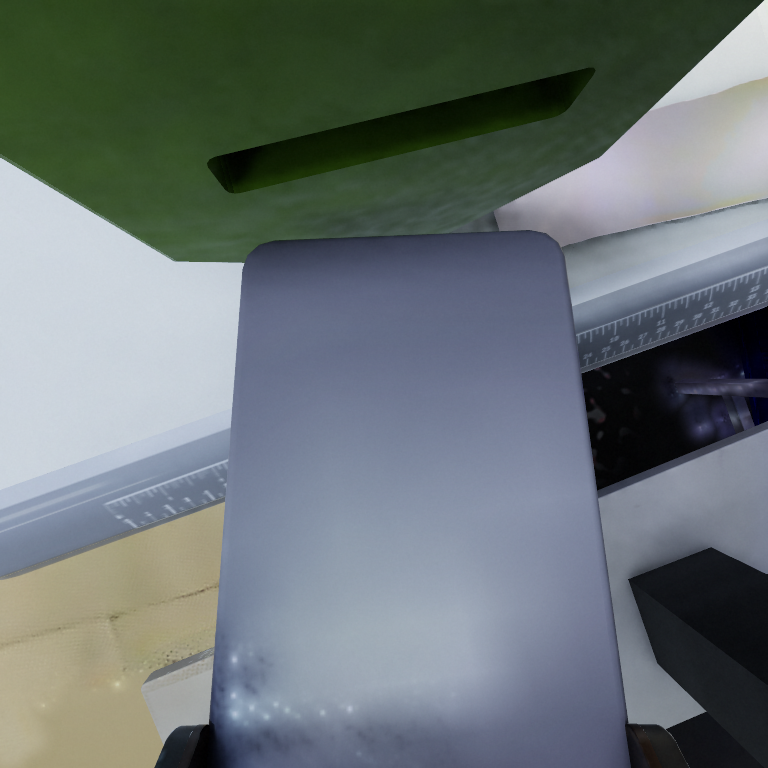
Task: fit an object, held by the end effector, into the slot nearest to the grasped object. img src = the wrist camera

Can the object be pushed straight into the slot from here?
No. Swing the object's rear end 10.7° to the right and 17.3° away from the viewer, pivoting on its leading end. Twist it 2.8° clockwise, as seen from its rear end. Move the object 0.0067 m to the right and 0.0167 m toward the viewer. Then slide it straight in.
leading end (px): (400, 246)
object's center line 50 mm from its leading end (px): (405, 439)
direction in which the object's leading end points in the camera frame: [-0.02, -0.97, 0.24]
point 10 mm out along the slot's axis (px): (413, 180)
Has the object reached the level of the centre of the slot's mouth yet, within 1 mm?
no
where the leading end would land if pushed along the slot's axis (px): (383, 178)
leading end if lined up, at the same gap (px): (422, 216)
